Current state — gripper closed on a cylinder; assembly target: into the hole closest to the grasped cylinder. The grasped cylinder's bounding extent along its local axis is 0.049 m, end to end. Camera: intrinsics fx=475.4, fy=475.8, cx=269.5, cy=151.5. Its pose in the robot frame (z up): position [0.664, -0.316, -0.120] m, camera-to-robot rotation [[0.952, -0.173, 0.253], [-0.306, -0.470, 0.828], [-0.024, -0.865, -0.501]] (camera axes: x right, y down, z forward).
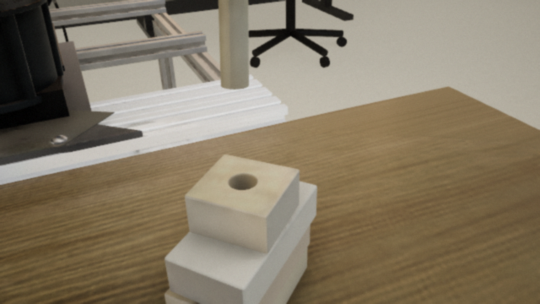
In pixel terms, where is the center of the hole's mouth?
(242, 181)
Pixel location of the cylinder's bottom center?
(234, 85)
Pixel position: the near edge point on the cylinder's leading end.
(235, 89)
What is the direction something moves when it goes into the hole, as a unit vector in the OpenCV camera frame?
[0.02, 0.87, 0.50]
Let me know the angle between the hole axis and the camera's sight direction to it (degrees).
57
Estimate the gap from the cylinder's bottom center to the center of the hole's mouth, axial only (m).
0.033
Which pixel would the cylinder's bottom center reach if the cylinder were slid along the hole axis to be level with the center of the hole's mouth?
(240, 173)
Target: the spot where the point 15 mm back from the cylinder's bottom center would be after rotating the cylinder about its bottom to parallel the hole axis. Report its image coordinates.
(231, 38)
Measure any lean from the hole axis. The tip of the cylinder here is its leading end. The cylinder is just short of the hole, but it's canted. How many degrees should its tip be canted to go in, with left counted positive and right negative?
-3°
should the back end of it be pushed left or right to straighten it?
left
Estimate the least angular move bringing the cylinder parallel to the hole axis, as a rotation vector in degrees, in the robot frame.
[6, -4, 0]
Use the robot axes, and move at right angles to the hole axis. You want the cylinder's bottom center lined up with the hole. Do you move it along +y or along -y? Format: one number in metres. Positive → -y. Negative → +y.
0.005
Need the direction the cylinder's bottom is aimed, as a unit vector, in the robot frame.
[-0.07, -0.11, -0.99]
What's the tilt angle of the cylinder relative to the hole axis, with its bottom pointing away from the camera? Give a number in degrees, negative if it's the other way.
-7
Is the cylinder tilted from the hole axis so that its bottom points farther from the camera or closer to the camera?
Closer
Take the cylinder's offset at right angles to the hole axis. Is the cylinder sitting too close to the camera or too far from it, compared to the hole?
Too far
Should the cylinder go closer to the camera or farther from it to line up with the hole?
Closer
